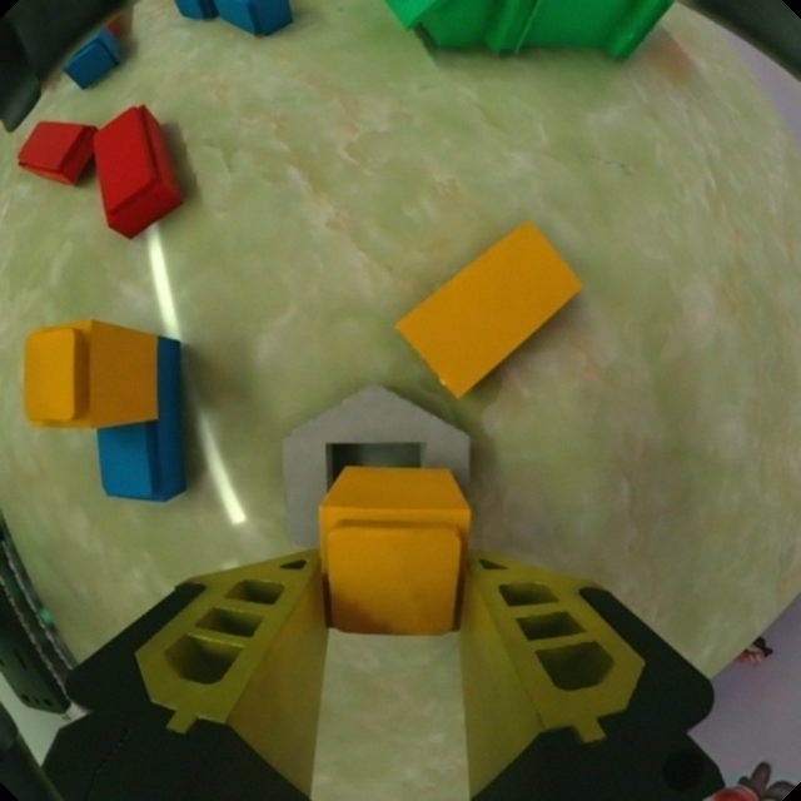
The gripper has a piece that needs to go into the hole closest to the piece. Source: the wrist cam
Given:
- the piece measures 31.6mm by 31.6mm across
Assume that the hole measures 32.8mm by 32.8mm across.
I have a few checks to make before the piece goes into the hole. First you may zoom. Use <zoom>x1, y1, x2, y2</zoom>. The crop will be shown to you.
<zoom>240, 350, 510, 620</zoom>
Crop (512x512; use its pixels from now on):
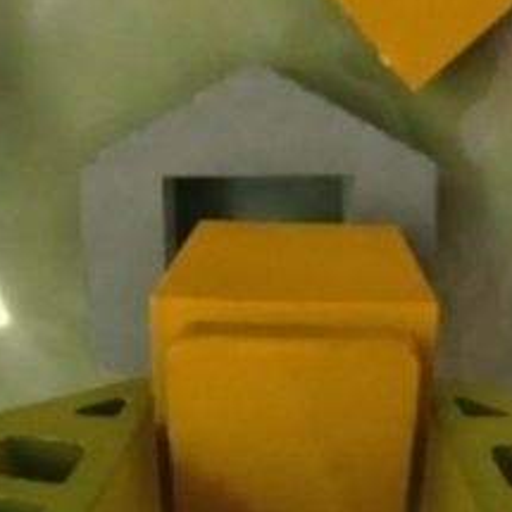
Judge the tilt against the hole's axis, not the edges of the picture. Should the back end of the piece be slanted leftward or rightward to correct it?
It should be slanted rightward.
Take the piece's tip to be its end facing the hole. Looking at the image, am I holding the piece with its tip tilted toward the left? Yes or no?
No
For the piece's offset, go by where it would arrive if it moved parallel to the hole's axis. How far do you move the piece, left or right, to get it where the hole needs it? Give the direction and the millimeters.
5.6 mm left
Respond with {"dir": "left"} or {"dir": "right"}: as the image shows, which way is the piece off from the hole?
{"dir": "right"}
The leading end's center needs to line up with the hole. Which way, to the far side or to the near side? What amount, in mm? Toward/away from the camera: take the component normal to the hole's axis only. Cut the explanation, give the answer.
Near side, 6.3 mm
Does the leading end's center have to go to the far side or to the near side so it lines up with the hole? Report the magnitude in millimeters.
Near side, 6.3 mm
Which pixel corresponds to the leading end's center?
(296, 316)
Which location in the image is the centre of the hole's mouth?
(259, 268)
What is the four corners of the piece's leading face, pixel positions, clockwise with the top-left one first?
(199, 220), (397, 225), (387, 402), (201, 397)
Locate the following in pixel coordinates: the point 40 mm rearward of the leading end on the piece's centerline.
(291, 436)
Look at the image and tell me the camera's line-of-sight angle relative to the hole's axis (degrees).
15 degrees
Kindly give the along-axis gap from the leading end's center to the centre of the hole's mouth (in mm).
8.3 mm
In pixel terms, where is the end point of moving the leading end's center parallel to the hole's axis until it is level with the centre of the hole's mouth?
(294, 301)
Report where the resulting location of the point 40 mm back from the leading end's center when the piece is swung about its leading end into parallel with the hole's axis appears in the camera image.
(312, 431)
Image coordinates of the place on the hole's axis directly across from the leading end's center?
(259, 282)
